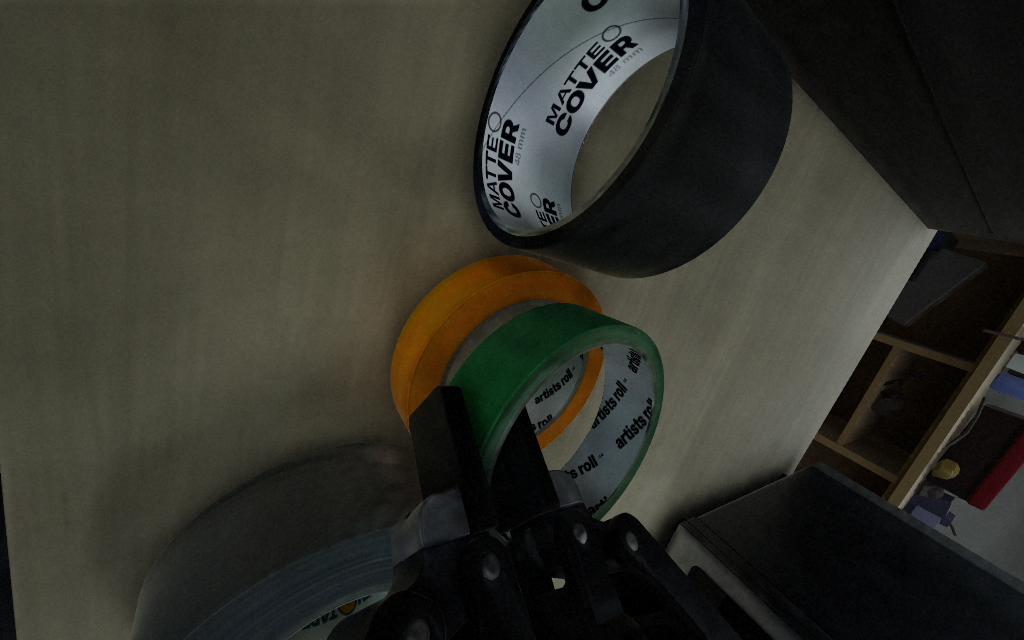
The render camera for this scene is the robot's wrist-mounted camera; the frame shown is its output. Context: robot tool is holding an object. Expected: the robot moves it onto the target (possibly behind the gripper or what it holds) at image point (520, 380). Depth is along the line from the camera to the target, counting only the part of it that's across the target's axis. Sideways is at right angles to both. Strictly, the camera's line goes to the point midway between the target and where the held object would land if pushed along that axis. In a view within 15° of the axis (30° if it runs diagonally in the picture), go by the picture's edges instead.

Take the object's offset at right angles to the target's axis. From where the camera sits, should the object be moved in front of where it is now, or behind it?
behind

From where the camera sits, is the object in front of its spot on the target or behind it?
in front

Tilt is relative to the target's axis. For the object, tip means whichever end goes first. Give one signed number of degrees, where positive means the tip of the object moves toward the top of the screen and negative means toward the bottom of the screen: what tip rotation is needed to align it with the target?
6
